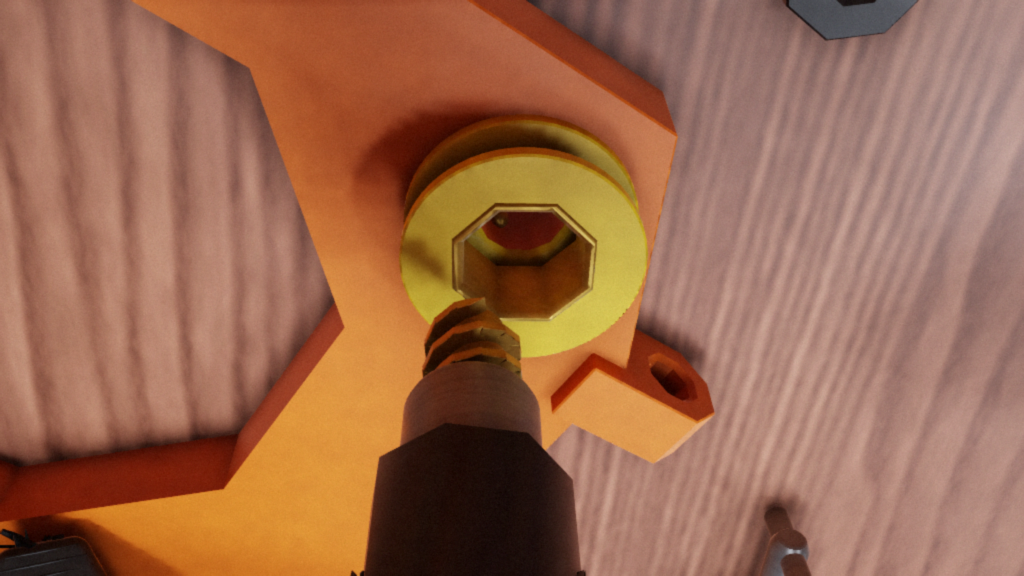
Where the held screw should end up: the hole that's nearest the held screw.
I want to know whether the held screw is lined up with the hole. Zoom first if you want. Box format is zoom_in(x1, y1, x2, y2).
zoom_in(240, 76, 740, 576)
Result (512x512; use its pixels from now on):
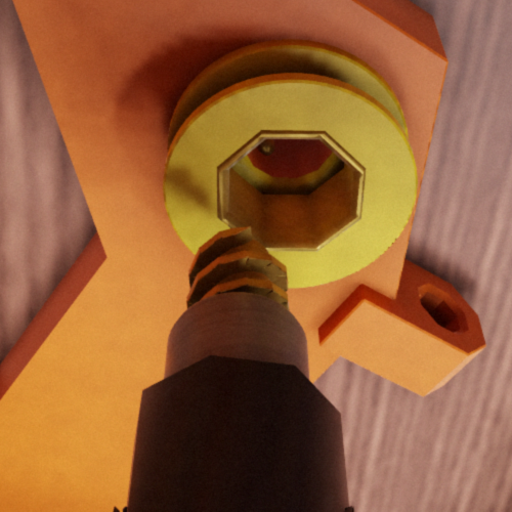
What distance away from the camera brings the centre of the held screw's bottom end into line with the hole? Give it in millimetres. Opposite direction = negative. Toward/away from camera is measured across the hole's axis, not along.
-2.6
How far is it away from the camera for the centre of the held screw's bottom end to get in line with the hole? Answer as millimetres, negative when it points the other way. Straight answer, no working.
-2.6
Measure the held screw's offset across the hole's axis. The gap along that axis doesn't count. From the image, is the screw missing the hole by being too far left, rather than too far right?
Yes
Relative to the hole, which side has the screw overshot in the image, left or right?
Left
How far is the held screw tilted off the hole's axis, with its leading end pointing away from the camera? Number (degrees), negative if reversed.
0
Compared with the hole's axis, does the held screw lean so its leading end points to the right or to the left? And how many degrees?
0 degrees
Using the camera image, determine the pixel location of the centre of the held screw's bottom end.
x=239, y=260
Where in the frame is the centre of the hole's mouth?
x=290, y=194
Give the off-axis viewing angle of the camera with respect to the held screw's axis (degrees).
39 degrees
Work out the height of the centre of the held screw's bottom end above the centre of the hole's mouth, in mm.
10.3 mm
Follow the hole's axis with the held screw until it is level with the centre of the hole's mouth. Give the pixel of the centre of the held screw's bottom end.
x=239, y=212
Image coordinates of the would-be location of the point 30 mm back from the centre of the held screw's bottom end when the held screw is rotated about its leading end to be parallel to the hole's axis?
x=237, y=443
